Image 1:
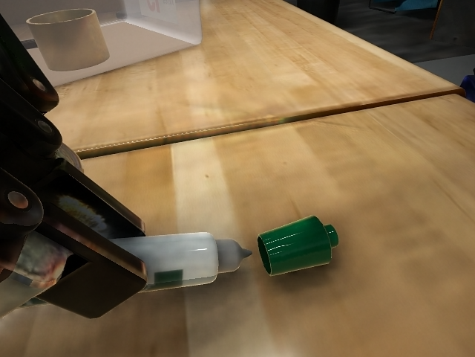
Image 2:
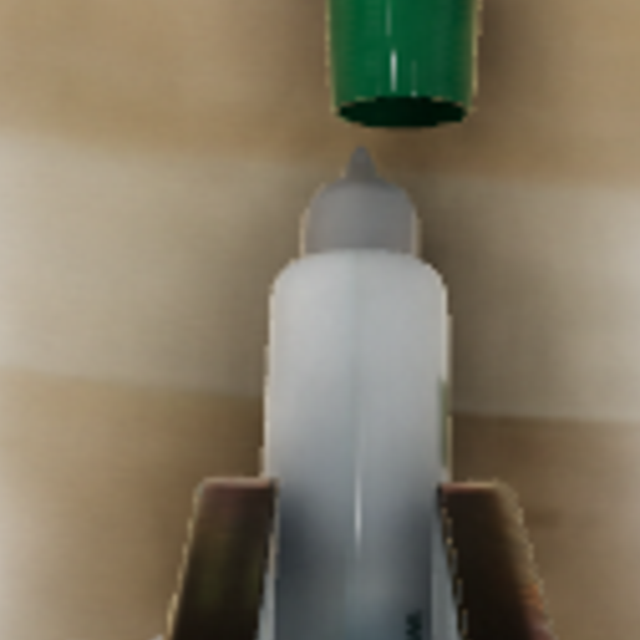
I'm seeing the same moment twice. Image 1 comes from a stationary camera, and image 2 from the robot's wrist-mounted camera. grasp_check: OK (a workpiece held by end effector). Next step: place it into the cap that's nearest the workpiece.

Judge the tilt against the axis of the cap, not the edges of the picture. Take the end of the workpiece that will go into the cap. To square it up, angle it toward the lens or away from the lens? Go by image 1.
Toward the lens
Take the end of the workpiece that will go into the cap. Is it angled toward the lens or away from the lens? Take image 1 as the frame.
Away from the lens
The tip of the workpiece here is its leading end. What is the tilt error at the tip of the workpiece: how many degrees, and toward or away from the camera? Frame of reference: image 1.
12° away from the camera
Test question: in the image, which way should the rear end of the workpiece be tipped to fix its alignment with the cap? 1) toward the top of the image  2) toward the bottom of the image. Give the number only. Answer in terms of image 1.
2
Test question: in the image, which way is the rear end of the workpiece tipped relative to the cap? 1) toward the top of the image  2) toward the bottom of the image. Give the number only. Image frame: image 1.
1
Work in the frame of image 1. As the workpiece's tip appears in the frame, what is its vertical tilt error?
Tip tilted down
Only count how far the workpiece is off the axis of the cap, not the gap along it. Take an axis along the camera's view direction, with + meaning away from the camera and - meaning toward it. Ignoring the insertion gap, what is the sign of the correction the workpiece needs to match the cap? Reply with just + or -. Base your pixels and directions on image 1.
-
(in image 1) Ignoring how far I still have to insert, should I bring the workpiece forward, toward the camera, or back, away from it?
I should bring it forward.
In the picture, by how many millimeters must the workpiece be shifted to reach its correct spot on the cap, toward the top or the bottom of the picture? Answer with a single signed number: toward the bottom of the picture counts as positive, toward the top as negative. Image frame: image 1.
+2.0 mm
